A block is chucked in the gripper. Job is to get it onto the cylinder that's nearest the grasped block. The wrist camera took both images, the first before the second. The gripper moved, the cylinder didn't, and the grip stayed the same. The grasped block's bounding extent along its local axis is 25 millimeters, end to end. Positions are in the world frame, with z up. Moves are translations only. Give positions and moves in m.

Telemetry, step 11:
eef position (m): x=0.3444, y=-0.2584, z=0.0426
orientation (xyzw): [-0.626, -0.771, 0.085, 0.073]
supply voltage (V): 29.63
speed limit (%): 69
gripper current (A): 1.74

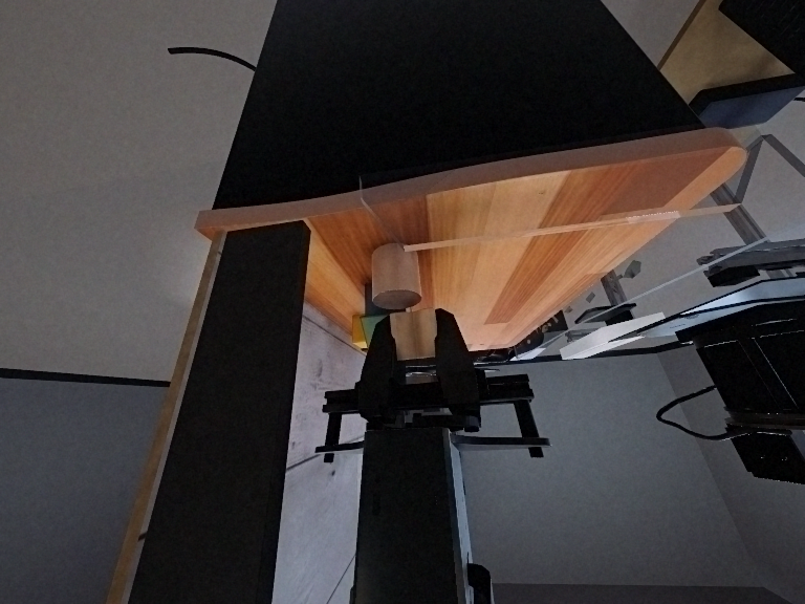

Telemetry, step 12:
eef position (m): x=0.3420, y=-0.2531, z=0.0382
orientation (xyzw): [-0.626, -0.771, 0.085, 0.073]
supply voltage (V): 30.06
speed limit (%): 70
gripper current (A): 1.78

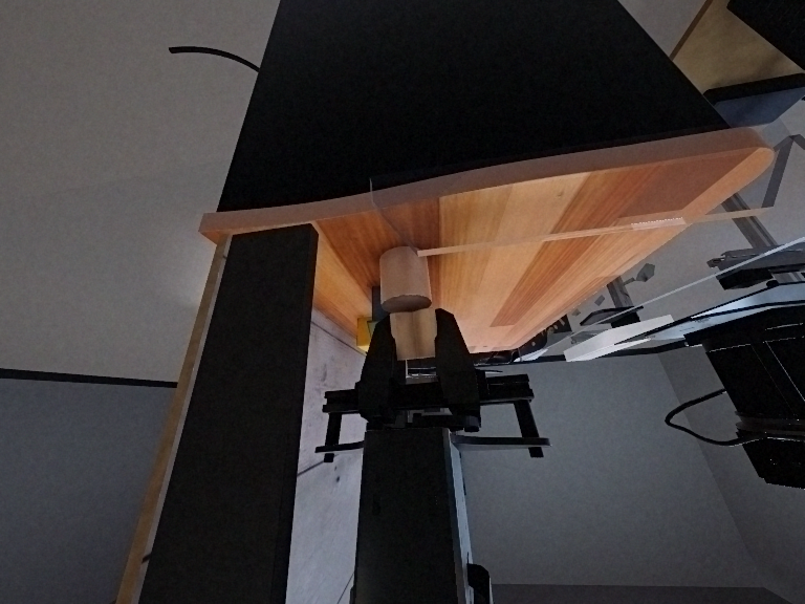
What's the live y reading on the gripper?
-0.2531
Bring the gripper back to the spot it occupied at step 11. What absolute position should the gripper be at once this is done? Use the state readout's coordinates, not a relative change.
x=0.3444, y=-0.2584, z=0.0426
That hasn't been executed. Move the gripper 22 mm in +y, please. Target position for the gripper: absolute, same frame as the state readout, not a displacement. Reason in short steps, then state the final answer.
Now at x=0.3420, y=-0.2531, z=0.0382
Move by x=0.0000, y=0.0220, z=0.0000
x: 0.3420 + 0.0000 = 0.3420
y: -0.2531 + 0.0220 = -0.2311
z: 0.0382 + 0.0000 = 0.0382
=> x=0.3420, y=-0.2311, z=0.0382
